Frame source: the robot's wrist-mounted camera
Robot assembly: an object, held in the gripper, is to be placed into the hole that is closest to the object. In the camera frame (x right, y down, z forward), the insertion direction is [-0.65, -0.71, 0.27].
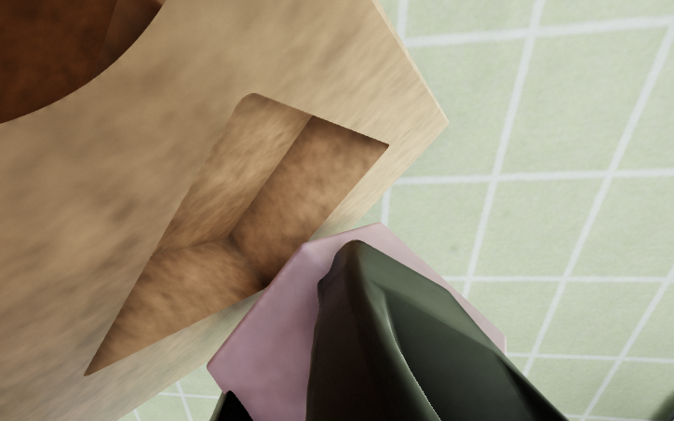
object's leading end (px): [299, 286]
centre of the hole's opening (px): [261, 242]
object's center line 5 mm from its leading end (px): [315, 304]
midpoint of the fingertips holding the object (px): [323, 336]
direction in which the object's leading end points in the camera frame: [-0.64, -0.69, 0.33]
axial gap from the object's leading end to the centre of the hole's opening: 5 mm
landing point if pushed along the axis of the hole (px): [284, 269]

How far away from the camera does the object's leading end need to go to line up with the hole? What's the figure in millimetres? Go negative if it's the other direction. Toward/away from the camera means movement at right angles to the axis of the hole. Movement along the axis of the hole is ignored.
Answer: -24

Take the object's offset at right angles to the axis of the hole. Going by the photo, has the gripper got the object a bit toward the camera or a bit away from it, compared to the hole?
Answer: A bit away from the camera, 24 mm.

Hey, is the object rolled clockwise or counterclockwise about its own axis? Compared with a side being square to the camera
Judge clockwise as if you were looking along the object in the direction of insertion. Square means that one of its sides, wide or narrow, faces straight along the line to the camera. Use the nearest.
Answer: counterclockwise

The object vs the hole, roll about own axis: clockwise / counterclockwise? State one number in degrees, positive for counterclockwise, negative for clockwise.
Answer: 1.4

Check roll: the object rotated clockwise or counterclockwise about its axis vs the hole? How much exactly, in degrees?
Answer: 1.4° counterclockwise

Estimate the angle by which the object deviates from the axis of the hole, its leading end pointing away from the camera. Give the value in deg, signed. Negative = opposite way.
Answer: 3.4

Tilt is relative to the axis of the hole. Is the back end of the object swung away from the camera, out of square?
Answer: No
